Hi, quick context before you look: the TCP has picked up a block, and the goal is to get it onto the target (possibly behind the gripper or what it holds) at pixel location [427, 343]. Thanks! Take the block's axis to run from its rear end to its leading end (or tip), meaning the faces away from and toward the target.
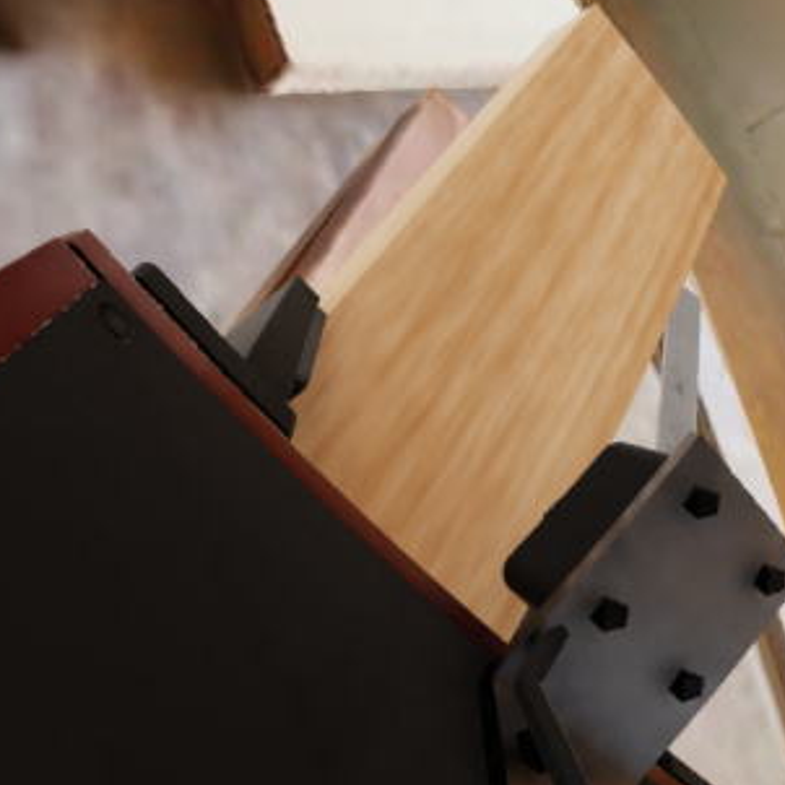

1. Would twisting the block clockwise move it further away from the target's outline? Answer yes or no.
Yes
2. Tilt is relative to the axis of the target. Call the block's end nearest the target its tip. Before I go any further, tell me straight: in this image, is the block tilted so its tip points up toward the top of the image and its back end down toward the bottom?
Yes
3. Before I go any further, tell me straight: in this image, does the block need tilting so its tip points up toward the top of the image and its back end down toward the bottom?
No
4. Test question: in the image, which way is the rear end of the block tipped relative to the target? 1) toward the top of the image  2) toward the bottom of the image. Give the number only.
2
